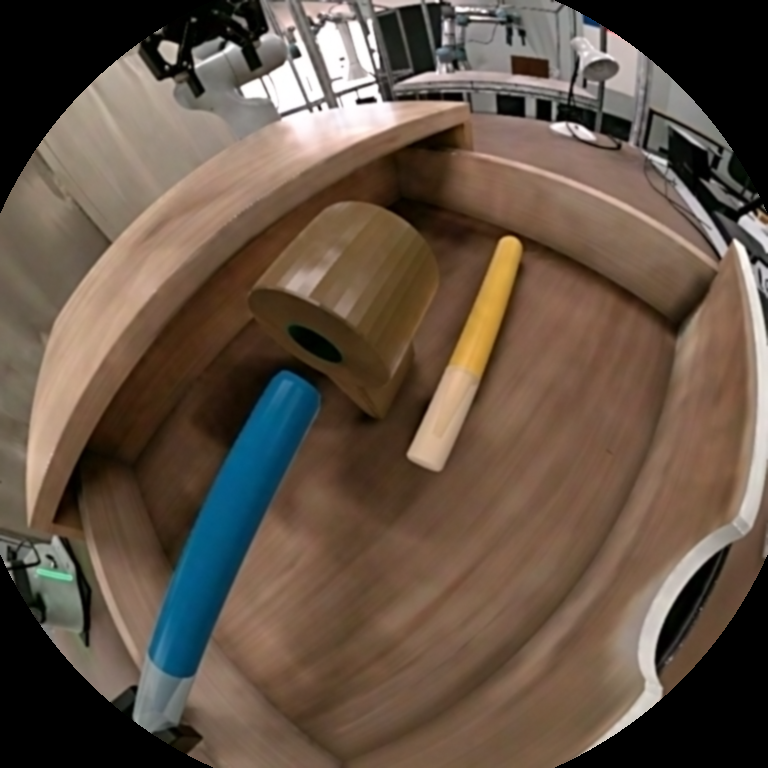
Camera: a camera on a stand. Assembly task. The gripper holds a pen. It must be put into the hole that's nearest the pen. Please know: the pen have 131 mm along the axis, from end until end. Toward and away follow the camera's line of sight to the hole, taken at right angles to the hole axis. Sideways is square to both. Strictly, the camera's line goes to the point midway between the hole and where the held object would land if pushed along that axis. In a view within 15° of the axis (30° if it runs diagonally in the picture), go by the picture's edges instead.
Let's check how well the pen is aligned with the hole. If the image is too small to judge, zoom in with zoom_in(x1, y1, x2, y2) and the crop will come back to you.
zoom_in(160, 270, 500, 610)
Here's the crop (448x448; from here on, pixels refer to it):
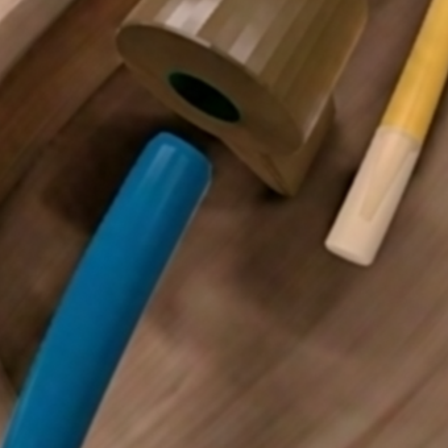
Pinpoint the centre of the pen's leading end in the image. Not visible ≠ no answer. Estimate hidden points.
[185, 149]
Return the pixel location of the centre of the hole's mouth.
[203, 98]
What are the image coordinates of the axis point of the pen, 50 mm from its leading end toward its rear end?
[71, 369]
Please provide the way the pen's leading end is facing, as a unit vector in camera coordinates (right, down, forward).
[0.39, -0.82, 0.42]
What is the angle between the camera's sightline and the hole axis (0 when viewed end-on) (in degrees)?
72°
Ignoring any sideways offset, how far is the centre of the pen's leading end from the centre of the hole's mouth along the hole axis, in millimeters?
11.2 mm
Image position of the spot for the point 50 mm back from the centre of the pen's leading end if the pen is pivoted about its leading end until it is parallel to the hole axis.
[75, 359]
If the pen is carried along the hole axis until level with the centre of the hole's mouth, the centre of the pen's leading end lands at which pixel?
[213, 104]
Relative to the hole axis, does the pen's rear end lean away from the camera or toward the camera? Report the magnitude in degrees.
toward, 7°
